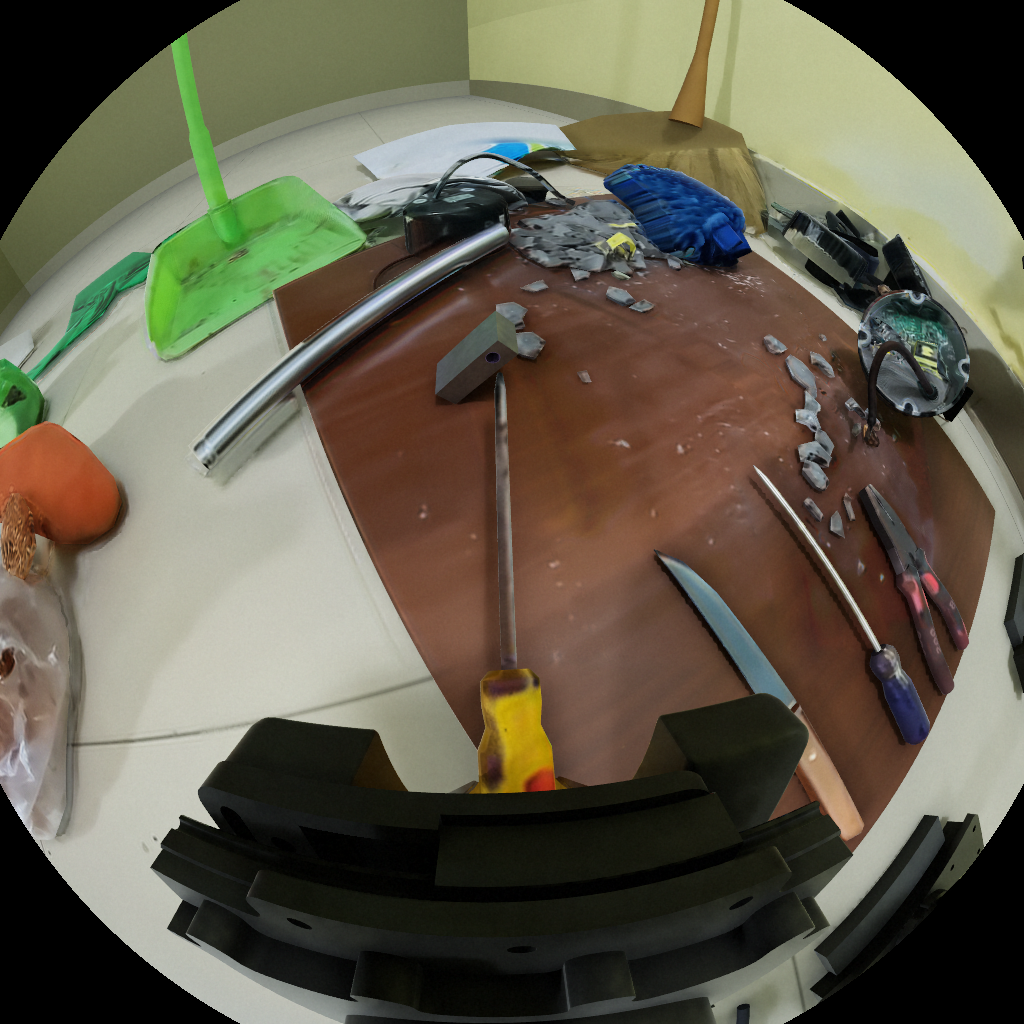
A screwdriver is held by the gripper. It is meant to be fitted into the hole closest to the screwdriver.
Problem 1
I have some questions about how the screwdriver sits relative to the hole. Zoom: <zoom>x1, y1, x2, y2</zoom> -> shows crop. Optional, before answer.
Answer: <zoom>460, 340, 560, 440</zoom>
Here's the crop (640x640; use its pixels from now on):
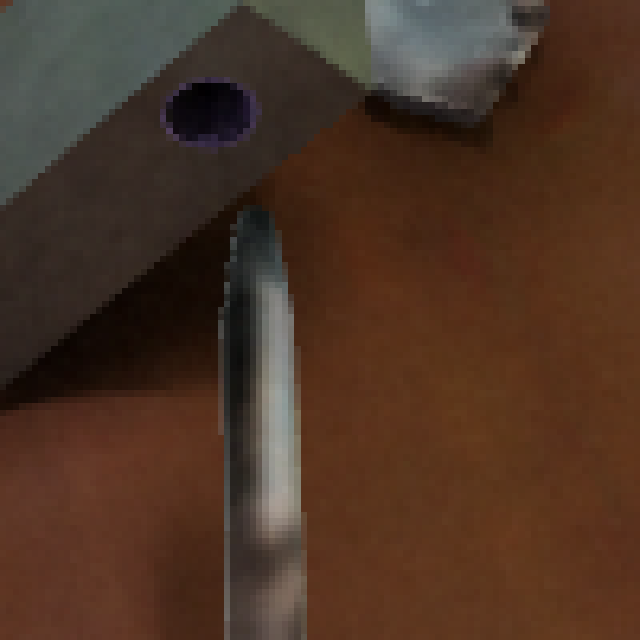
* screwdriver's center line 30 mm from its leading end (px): (270, 490)

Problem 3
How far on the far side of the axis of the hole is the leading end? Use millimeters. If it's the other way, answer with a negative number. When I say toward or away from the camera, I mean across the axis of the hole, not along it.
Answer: -2.9

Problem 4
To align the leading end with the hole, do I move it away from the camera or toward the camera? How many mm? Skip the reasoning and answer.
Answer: away, 2.9 mm

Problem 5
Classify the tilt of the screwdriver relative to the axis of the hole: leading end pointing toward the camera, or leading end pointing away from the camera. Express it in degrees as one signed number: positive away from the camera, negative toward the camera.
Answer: -2
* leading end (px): (254, 218)
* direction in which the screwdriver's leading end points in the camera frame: [-0.06, -0.91, 0.41]

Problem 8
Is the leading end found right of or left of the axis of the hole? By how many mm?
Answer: right, 3.2 mm

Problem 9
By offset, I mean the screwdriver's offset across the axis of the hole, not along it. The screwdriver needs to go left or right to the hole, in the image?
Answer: Left
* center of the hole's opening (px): (210, 113)
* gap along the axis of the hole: 17.5 mm
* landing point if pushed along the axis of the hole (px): (243, 87)
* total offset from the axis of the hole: 4.3 mm
